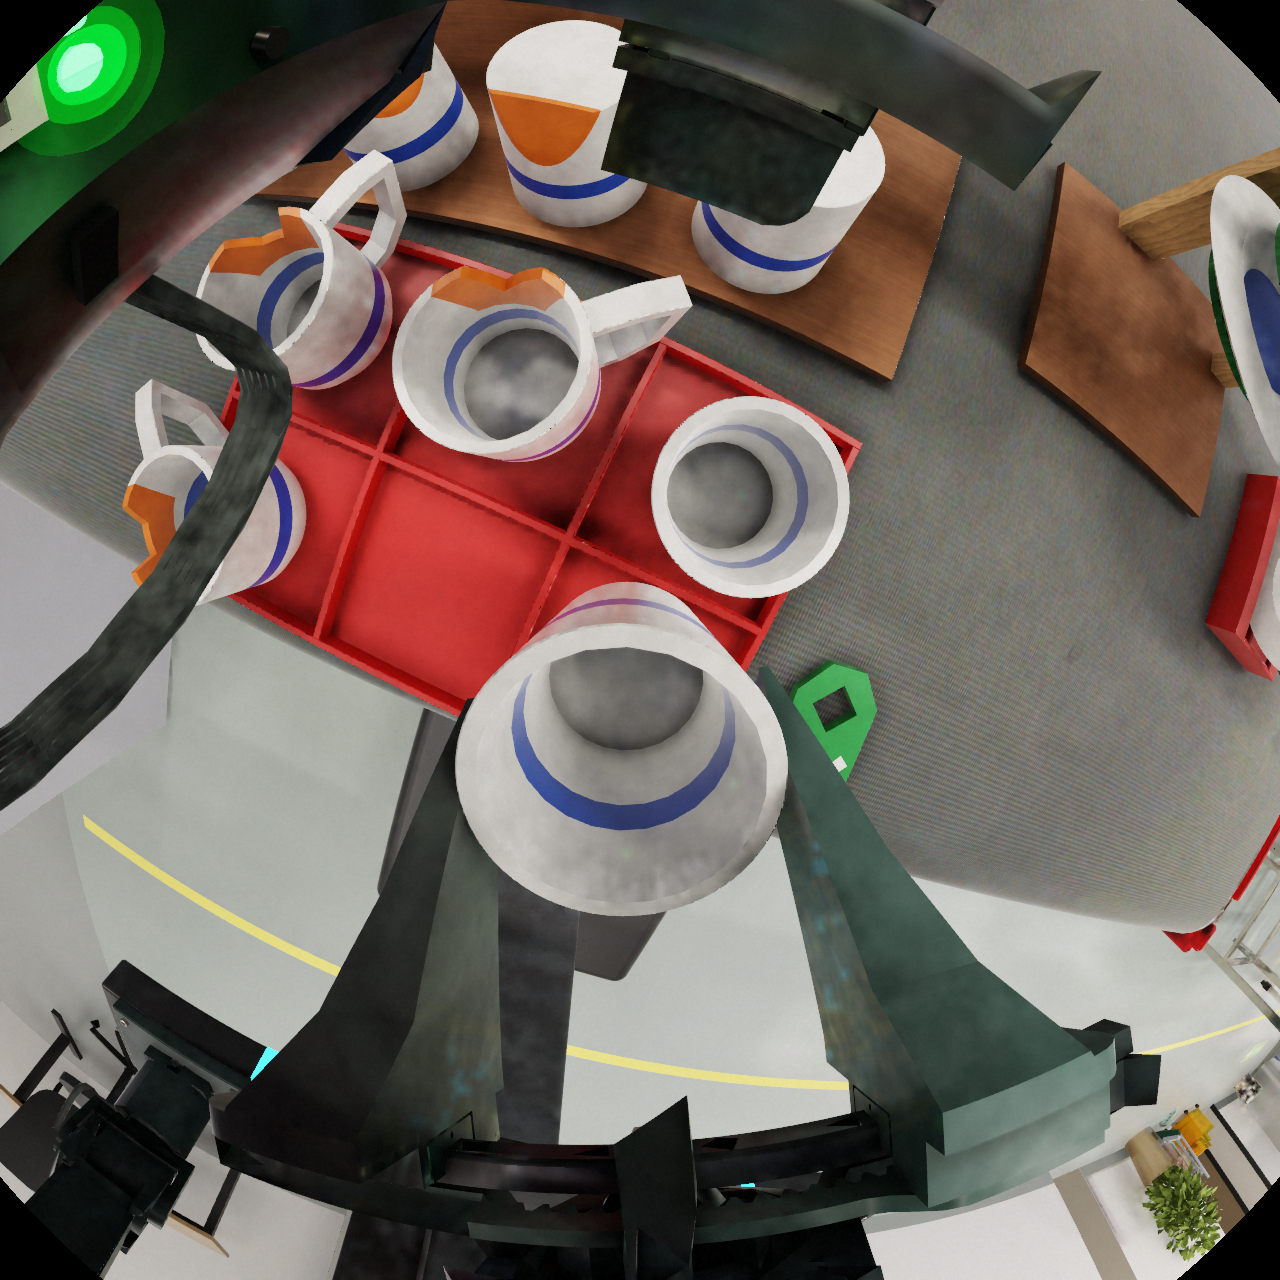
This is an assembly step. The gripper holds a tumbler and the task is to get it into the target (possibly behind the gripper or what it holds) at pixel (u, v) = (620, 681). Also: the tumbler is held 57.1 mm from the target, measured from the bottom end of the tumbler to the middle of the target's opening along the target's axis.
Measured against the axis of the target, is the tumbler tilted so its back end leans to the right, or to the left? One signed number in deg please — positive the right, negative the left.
-1
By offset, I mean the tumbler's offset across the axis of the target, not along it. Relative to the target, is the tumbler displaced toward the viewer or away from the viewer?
Toward the viewer
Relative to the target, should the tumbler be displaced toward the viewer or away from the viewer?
Away from the viewer
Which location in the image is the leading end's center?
[626, 665]
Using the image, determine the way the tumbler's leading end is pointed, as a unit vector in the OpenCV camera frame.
[-0.01, -0.25, 0.97]
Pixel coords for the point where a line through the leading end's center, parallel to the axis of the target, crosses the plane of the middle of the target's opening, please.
[627, 617]
